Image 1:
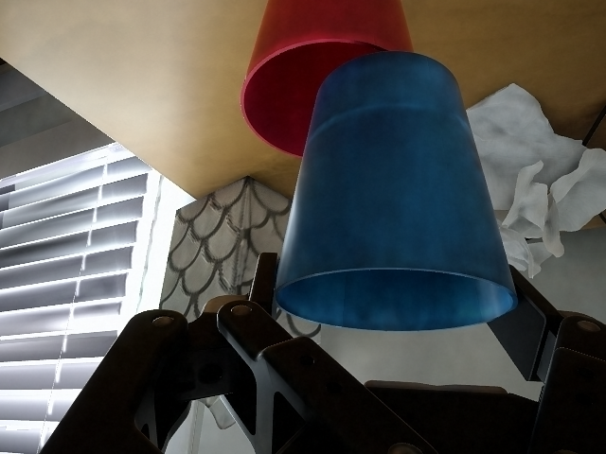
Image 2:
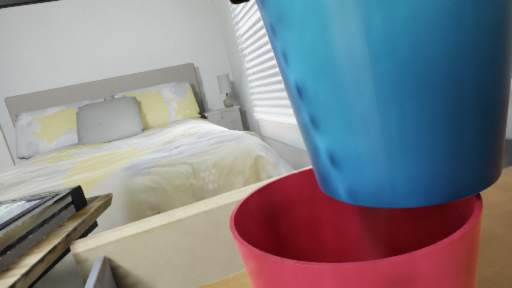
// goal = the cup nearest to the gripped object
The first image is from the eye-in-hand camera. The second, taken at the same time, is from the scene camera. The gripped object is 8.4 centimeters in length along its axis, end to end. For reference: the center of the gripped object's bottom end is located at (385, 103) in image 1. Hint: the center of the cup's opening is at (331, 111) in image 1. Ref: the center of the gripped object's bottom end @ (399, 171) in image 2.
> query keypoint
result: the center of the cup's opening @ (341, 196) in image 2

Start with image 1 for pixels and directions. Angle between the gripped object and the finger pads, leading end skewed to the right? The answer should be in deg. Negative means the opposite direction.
1
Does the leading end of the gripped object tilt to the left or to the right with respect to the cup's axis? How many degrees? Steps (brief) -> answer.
Leading end at (385, 103)
50 mm back along its center line: (387, 214)
If it were straight, that would be at (390, 214)
The difference has a component of 2.9 px to the left
At about 2.85 px/mm, that's 2.9 / 2.85 = 1.0 mm
Its tail end leans asin(1.0 / 50) = 1° that way, so its leading end points to the right
Final answer: right, 1 deg
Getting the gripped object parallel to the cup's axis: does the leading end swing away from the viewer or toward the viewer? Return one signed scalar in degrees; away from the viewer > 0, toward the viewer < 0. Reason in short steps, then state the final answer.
If it were straight, the gripped object would be seen about 50° from end-on
It's seen about 50° from end-on
Its tail end leans 50 - 50 = 0°
Final answer: 0
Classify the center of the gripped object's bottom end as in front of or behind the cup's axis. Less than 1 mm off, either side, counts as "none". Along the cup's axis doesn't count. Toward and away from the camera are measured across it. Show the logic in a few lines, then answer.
Image 1: leading end at (385, 103), cup at (331, 111)
Image 2: leading end at (399, 171), cup at (341, 196)
Let g be the gap along the axis, d the offset away from image 1's camera, and s the offset to the right in image 1
s ≈ 22.4 mm
In image 1 it looks -3.1 mm out along the axis: 0.77 g + 0.64 d - 0.05 s = -3.1
In image 2 it looks 6.1 mm out along the axis: 0.92 g - 0.38 d + 0.08 s = 6.1
Solving: g = 2.3 mm, d = -5.8 mm
Final answer: in front
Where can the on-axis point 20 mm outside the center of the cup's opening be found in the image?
(330, 150)
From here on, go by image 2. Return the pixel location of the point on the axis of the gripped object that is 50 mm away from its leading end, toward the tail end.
(378, 24)
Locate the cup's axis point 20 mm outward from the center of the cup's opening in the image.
(332, 139)
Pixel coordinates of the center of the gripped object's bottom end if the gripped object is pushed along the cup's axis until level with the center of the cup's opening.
(400, 178)
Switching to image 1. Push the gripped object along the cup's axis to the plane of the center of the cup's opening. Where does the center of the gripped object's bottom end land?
(385, 99)
